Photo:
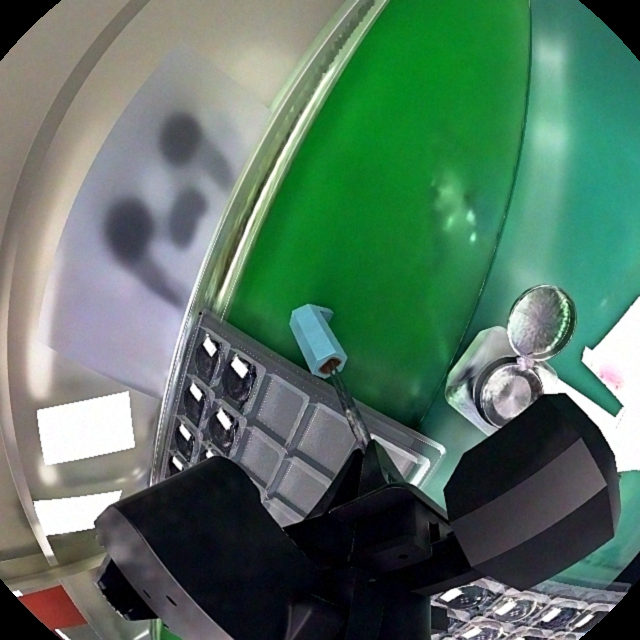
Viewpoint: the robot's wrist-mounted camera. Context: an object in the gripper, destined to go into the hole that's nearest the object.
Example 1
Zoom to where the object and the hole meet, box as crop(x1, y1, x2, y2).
crop(290, 330, 390, 430)
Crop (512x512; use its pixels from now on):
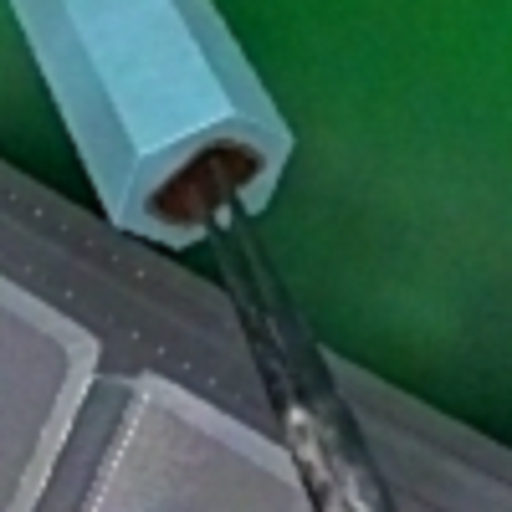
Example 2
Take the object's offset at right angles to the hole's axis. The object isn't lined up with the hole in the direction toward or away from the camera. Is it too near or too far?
Too near
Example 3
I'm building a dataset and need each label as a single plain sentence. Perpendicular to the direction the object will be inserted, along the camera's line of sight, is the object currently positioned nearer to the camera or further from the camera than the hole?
It is positioned nearer to the camera.
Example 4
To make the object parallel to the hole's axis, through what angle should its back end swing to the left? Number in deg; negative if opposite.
-3
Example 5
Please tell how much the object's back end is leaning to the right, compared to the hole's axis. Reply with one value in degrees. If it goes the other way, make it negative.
-3
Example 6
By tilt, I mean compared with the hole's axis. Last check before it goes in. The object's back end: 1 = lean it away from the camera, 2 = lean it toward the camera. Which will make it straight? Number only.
2
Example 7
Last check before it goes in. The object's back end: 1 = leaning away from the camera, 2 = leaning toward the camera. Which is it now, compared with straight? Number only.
1
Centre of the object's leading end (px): (204, 173)
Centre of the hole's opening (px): (205, 184)
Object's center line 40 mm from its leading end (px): (319, 426)
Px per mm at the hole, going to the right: 7.3
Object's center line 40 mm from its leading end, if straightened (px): (331, 409)
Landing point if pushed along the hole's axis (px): (200, 167)
